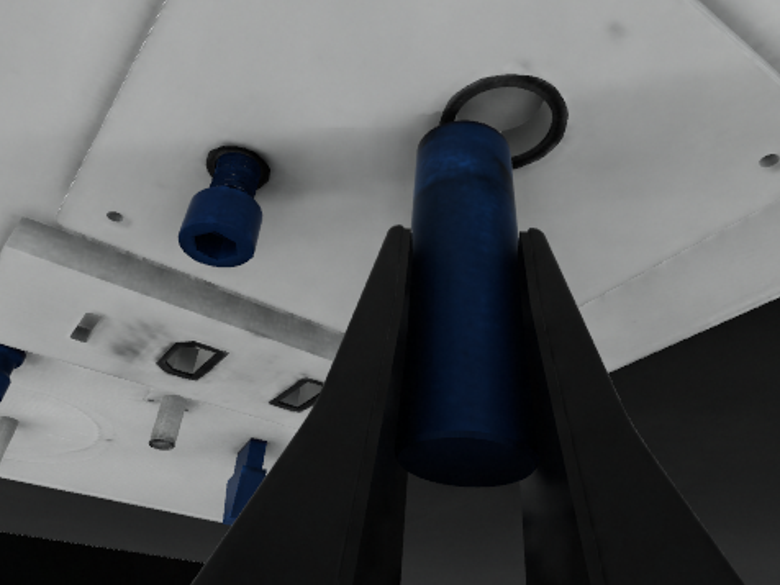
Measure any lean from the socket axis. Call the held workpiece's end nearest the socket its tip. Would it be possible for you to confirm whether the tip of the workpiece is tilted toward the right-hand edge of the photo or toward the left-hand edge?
It is tilted toward the right-hand edge.
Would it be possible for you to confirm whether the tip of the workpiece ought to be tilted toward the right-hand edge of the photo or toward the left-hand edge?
It ought to be tilted toward the left-hand edge.
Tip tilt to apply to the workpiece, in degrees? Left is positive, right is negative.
+3°
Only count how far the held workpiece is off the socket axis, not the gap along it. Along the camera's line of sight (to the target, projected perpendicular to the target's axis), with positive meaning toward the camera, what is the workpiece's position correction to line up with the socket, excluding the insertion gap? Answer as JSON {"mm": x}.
{"mm": 1}
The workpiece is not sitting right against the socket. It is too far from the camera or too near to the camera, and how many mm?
Too far from the camera, by 1 mm.
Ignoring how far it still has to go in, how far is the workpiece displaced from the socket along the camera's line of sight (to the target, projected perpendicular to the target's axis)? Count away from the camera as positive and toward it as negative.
+1 mm
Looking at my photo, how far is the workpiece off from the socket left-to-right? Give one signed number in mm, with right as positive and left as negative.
-7 mm
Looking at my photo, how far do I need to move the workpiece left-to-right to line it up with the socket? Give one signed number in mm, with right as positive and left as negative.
+7 mm
